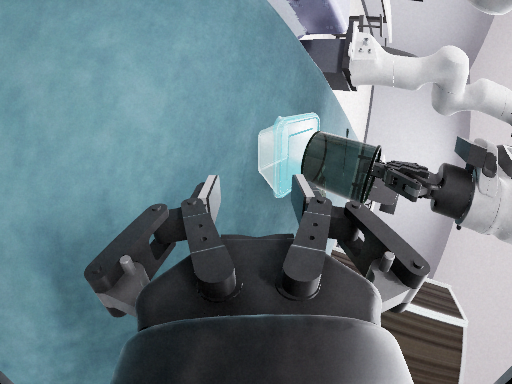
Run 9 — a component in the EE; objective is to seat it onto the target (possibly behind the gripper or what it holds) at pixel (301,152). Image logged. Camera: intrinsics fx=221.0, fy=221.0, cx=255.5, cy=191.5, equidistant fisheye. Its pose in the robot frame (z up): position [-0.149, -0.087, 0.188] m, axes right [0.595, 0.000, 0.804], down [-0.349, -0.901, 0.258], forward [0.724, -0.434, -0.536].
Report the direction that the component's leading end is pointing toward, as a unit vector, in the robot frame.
[0.04, 0.07, -1.00]
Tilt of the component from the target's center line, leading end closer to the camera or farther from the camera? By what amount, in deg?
1 degree farther
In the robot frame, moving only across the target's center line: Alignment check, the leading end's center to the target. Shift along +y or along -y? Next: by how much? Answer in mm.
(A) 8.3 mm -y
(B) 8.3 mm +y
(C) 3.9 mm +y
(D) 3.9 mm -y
C
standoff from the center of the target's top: 21.8 mm
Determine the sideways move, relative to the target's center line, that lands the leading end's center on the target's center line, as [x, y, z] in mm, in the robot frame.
[2.3, 3.9, 0.0]
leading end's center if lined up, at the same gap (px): (314, 154)
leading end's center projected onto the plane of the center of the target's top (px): (301, 155)
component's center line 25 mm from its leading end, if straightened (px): (329, 161)
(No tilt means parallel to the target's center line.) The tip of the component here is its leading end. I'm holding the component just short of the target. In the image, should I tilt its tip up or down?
Down
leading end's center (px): (313, 157)
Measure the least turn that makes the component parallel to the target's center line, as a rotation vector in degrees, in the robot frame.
[-4, 2, 0]
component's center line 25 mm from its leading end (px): (328, 162)
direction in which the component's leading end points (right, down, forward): [-0.78, -0.33, 0.53]
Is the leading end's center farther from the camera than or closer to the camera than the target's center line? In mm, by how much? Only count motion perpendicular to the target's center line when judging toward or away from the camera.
Can't tell exactly from this view: probably between 12.0 mm closer and 5.0 mm farther. I'd look again from closer, or from another side.
